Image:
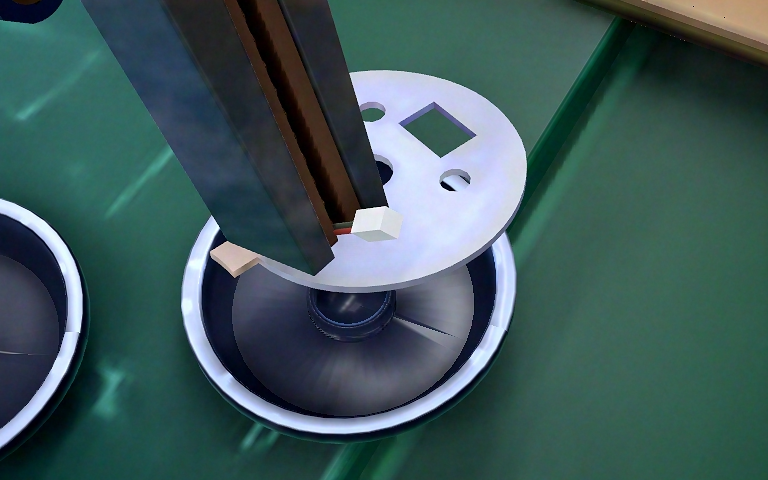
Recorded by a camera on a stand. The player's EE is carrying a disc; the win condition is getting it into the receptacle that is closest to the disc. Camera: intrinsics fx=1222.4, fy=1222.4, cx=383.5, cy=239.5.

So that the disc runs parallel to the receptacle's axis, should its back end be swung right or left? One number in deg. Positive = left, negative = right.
2

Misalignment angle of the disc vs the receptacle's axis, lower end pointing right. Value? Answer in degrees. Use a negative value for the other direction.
-2

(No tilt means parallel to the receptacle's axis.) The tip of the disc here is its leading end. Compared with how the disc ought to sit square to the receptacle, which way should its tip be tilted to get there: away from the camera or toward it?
Away from the camera

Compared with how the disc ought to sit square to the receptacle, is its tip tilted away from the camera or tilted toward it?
Toward it

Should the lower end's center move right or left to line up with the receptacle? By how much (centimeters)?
Left, 0.61 cm

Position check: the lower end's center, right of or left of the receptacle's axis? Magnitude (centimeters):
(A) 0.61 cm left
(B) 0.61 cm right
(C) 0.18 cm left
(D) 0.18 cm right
B

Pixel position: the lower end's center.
[361, 184]

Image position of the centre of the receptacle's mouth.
[347, 279]

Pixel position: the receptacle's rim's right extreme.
[493, 250]

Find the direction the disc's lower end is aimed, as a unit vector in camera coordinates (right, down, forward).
[0.07, 0.65, 0.75]

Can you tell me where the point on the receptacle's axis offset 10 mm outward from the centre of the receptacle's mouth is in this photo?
[341, 253]

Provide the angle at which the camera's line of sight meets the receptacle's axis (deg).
31°

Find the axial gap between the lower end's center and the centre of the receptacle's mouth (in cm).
3.09 cm

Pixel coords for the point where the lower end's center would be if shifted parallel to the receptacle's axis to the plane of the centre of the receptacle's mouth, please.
[376, 271]
